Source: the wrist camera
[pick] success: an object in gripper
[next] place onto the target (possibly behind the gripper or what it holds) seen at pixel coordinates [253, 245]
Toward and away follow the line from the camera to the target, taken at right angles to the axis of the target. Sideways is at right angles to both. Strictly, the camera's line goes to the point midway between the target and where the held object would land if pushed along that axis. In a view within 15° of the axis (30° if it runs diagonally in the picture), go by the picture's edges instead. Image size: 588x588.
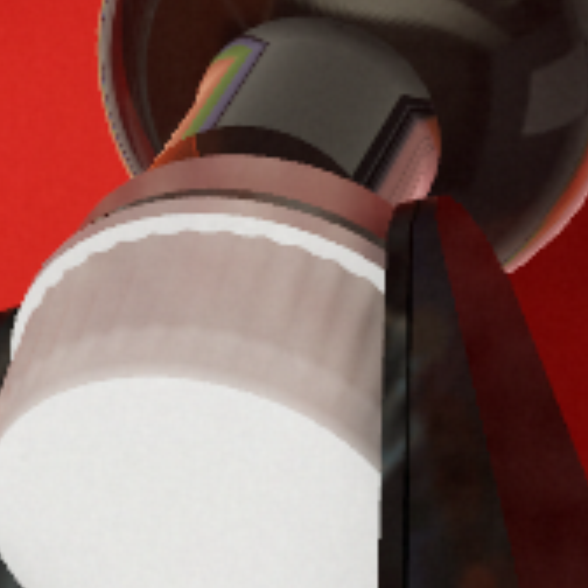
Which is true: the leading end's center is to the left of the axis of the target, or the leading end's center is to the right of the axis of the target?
Right
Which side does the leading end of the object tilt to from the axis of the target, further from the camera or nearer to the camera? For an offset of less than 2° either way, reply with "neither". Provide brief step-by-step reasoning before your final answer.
If it were straight, the object would be seen about 31° from end-on
It's seen about 43° from end-on
Its back end leans 43 - 31 = 12° further from the camera, so its leading end points nearer to the camera
Final answer: Nearer
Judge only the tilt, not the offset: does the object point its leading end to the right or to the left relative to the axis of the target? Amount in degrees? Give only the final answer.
Left, 7°
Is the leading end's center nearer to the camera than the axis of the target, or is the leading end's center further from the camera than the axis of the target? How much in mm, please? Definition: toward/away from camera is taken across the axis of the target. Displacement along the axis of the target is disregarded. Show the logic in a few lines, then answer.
Leading end at (267, 320), target at (253, 245)
Gap along the axis ≈ 11.7 mm
Pushed straight on, it lands at (316, 221)
Its miss has a component of 50.6 px nearer to the camera
Scale that way ≈ 15.97 px/mm
Offset = 50.6 / 15.97 = 3.2 mm
Final answer: Nearer, 3.2 mm
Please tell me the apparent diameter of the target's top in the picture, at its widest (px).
262 px
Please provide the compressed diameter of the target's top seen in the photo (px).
226 px
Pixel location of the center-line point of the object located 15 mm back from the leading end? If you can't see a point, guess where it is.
(199, 540)
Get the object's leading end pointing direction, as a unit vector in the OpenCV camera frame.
[0.23, -0.64, 0.73]
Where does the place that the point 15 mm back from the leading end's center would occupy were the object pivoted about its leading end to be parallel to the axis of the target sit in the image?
(189, 477)
